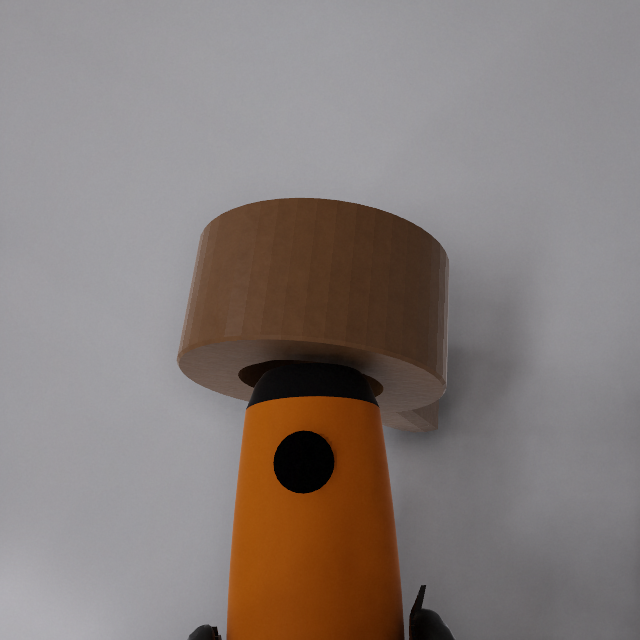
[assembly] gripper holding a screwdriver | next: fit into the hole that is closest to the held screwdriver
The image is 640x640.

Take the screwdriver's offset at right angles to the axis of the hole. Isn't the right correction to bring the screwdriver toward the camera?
No
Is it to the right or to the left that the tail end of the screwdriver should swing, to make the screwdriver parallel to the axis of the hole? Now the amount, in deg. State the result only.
Left, 7 degrees
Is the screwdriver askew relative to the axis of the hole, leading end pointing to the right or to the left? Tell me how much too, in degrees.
Left, 7 degrees
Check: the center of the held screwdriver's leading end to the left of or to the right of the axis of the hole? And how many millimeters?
Right, 0.2 mm
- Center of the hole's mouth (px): (310, 383)
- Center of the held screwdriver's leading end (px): (312, 375)
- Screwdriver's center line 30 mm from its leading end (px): (314, 565)
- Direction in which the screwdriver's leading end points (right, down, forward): [-0.02, -0.93, 0.36]
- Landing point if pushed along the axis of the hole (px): (313, 365)
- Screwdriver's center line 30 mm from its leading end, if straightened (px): (292, 564)
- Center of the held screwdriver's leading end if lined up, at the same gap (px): (309, 392)
